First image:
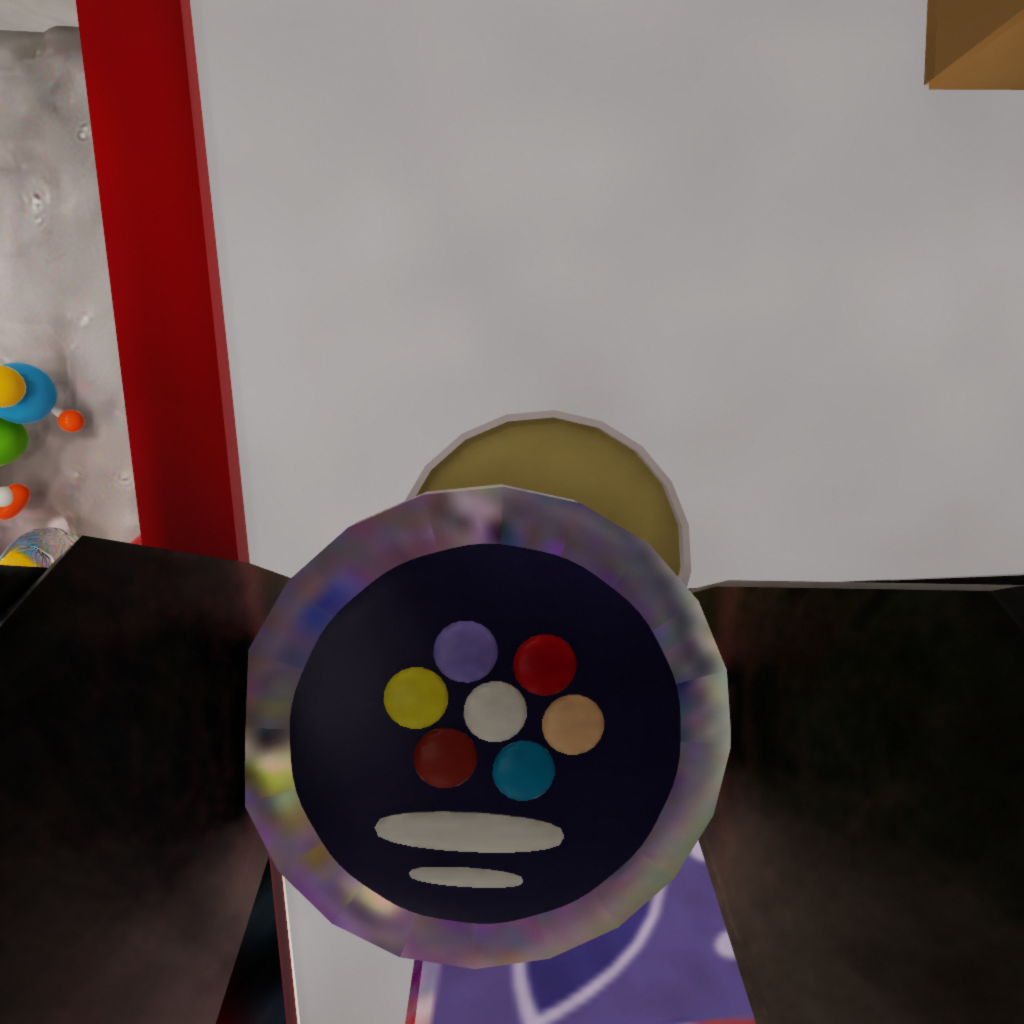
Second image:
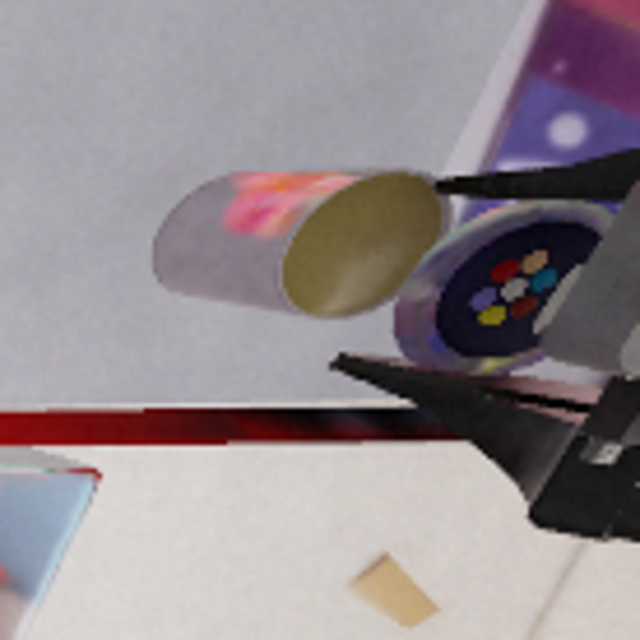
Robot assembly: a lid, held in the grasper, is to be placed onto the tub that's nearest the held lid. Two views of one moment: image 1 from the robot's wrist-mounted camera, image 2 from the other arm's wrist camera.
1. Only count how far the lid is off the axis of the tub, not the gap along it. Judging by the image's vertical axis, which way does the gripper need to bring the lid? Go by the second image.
Up

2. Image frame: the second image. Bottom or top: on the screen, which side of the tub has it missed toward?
bottom

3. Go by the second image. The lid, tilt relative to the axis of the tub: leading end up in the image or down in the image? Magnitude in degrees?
0°

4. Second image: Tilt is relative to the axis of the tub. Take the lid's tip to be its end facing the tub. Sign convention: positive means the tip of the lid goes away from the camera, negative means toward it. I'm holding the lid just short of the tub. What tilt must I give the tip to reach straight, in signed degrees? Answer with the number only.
-2

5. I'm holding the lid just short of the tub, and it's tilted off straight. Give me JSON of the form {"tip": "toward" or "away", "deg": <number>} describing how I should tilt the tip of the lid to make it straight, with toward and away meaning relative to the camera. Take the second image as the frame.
{"tip": "toward", "deg": 2}

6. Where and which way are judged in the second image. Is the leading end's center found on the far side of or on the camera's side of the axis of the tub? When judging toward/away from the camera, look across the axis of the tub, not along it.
far side

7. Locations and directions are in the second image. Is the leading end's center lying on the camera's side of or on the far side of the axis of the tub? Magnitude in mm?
10.7 mm to the far side
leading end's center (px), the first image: (487,715)
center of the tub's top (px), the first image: (543,562)
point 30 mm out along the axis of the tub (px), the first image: (576,623)
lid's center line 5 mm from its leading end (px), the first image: (488,736)
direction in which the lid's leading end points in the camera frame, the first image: [-0.06, -0.09, 0.99]
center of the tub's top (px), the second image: (364,246)
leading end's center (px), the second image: (498,289)
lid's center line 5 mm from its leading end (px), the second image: (519,291)
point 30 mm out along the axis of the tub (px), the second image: (484,255)
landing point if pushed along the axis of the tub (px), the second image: (385,278)
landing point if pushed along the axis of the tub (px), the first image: (483,631)
